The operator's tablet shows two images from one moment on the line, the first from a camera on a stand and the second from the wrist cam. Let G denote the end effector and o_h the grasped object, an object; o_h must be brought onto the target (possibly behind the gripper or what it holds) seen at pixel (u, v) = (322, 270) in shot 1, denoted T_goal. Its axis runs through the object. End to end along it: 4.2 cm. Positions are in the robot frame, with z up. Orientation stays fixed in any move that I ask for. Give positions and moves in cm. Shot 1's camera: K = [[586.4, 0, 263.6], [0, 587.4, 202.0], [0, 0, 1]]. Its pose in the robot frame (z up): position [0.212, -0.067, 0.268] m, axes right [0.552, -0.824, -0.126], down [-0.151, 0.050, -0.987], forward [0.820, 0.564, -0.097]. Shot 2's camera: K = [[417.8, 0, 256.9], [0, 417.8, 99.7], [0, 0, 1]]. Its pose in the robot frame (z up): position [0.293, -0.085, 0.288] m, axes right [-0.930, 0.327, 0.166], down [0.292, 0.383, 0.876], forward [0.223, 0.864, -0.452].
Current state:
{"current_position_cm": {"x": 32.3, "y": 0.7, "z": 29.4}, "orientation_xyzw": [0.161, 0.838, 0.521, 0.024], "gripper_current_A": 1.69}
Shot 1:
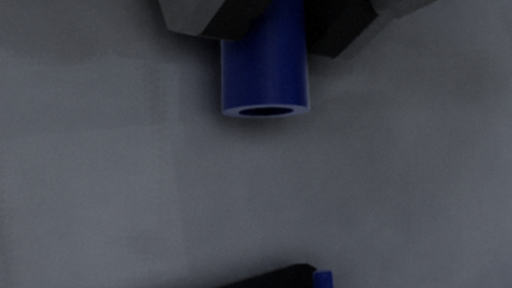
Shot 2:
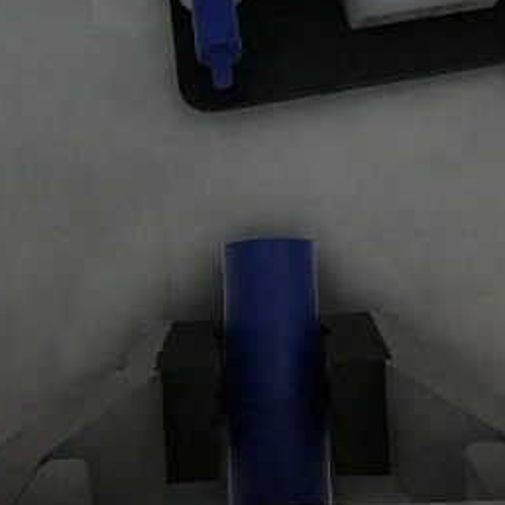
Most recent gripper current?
1.69 A
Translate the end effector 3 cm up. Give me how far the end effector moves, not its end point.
{"x": 0.0, "y": 0.0, "z": 3.0}
